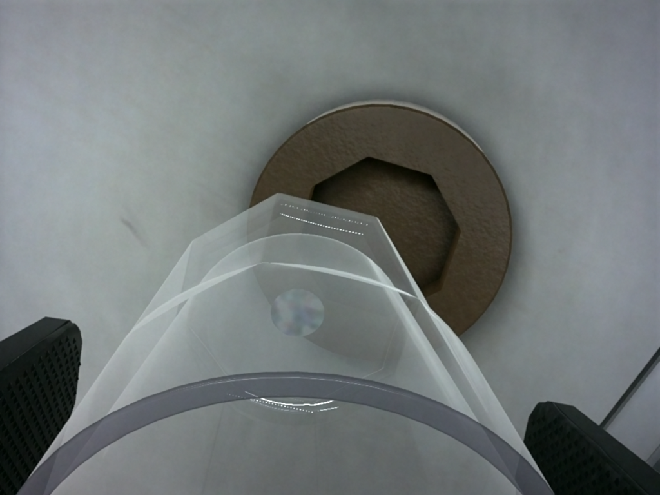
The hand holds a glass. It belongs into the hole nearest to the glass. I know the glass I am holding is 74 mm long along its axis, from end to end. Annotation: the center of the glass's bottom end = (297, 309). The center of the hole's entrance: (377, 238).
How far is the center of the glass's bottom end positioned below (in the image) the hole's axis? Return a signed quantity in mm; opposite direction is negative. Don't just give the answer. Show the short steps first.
Leading end at (297, 309), hole at (377, 238)
Gap along the axis ≈ 93.1 mm
Pushed straight in, it lands at (340, 209)
Its miss has a component of 28.1 px toward the top of the picture
Scale that way ≈ 3.05 px/mm
Offset = 28.1 / 3.05 = 9.2 mm
=> -9.2

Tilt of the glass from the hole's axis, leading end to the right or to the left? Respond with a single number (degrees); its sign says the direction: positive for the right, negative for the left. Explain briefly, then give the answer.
Leading end at (297, 309)
50 mm back along its center line: (292, 480)
If it were straight, that would be at (243, 436)
The difference has a component of 47.3 px to the right
At about 7.23 px/mm, that's 47.3 / 7.23 = 6.5 mm
Its back end leans asin(6.5 / 50) = 7° that way, so its leading end points to the left
=> -7

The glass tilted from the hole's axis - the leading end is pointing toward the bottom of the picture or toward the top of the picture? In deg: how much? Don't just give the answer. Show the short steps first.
Leading end at (297, 309)
50 mm back along its center line: (292, 480)
If it were straight, that would be at (243, 436)
The difference has a component of 45.2 px toward the bottom of the picture
At about 6.53 px/mm, that's 45.2 / 6.53 = 6.9 mm
Its back end leans asin(6.9 / 50) = 8° that way, so its leading end points toward the top of the picture
=> Up, 8°
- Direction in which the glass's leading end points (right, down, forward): [-0.03, -0.39, 0.92]
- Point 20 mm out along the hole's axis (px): (373, 255)
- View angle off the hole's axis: 15°
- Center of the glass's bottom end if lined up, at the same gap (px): (355, 355)
